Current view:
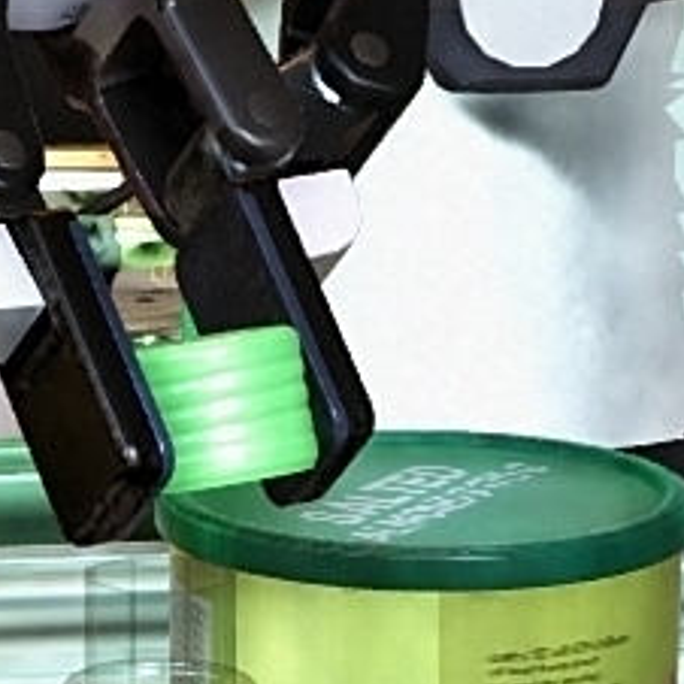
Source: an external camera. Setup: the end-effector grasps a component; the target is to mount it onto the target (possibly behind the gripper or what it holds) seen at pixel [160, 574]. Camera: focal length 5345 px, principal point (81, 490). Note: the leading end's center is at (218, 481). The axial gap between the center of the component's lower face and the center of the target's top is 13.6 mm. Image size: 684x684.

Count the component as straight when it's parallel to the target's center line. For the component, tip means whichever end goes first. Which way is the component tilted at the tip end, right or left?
Right
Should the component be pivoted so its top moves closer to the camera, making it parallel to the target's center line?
Yes
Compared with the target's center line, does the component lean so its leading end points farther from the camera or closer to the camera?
Closer
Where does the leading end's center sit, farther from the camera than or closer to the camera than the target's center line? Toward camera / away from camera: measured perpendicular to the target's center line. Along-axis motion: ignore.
Closer
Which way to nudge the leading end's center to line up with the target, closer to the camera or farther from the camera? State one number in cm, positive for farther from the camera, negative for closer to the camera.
0.67
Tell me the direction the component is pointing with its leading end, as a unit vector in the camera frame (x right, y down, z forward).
[0.16, 0.99, 0.05]
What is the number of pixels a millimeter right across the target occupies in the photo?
8.0
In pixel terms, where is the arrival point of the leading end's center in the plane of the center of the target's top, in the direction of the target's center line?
(217, 588)
